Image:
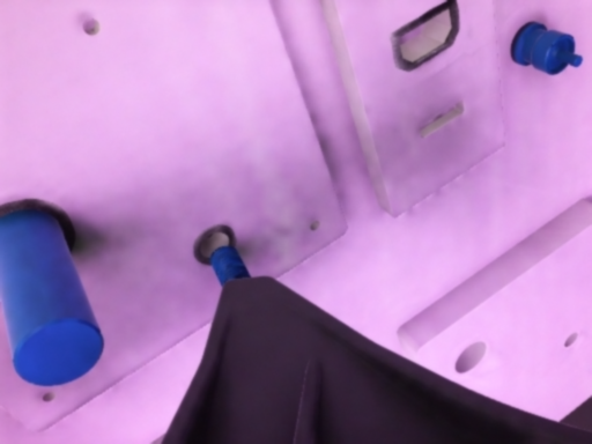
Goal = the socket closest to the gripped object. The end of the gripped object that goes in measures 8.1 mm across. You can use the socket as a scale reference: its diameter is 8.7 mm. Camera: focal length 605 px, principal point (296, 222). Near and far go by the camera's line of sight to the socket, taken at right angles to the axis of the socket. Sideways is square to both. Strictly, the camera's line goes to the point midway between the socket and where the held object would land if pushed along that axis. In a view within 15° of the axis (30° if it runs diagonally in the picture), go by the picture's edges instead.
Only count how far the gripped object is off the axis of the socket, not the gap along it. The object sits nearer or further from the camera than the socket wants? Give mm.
Further, 2.2 mm.

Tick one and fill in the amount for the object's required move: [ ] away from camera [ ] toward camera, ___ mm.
Toward camera, 2.2 mm

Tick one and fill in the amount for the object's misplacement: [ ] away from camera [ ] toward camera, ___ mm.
Away from camera, 2.2 mm

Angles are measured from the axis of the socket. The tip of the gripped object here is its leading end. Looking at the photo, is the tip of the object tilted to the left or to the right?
To the right.

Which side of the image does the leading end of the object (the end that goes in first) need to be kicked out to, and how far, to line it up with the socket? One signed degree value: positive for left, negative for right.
6.1°
